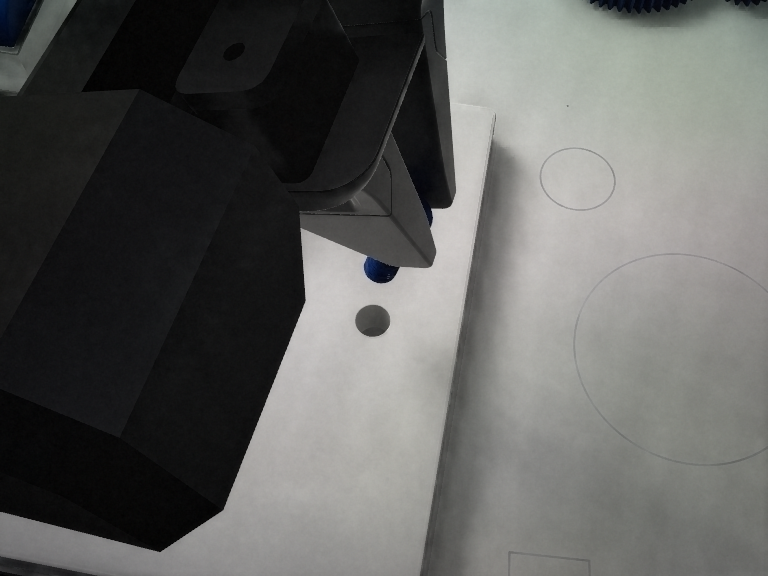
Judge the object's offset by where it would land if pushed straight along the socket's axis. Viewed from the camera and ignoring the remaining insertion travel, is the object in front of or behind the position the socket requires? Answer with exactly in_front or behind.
behind

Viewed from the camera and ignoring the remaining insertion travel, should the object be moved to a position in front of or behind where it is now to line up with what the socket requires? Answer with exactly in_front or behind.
in_front

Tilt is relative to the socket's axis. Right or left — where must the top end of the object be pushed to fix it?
It must be pushed to the left.

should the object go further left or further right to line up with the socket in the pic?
further left
